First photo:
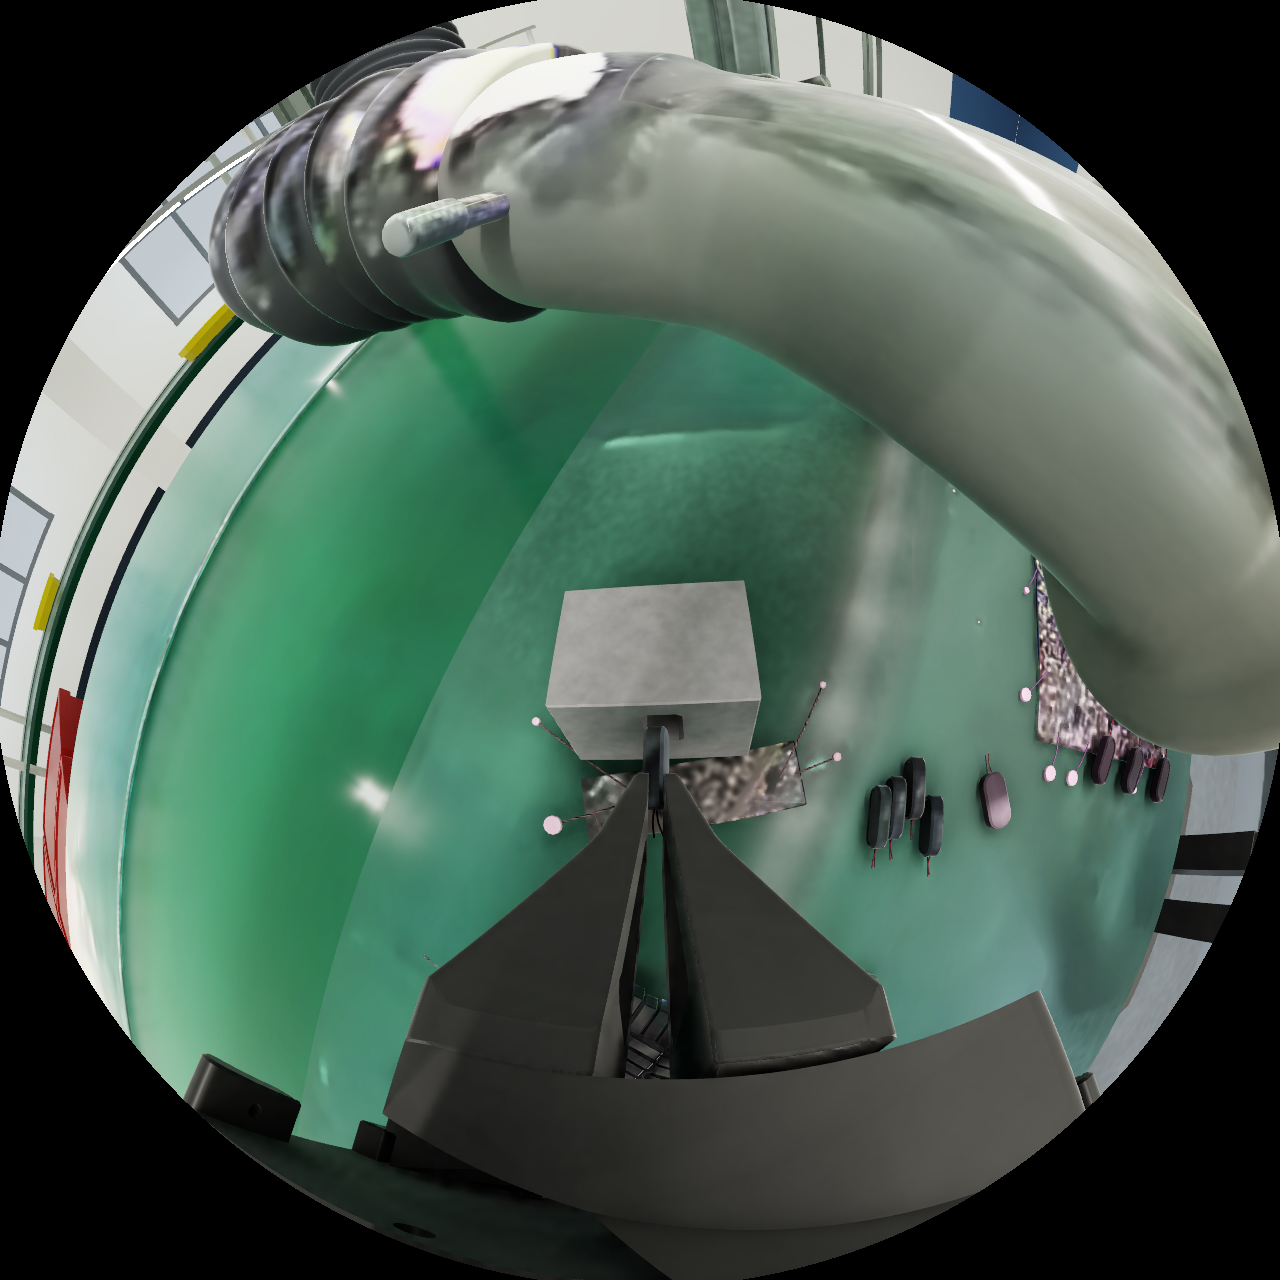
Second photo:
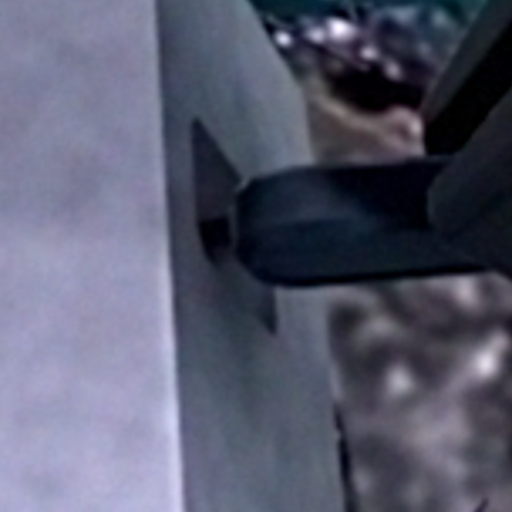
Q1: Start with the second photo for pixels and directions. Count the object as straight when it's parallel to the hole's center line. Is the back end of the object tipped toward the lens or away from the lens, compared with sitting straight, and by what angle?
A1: Away from the lens, 9°

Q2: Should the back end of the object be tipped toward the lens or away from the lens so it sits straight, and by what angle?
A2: Toward the lens, 9°

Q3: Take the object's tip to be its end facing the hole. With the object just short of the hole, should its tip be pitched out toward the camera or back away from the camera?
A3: Back away from the camera

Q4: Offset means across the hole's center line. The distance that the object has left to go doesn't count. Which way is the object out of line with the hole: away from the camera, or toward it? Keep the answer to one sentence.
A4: It is out of line toward the camera.

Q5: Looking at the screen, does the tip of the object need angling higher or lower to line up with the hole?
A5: Lower

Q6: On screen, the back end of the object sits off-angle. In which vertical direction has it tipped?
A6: Down
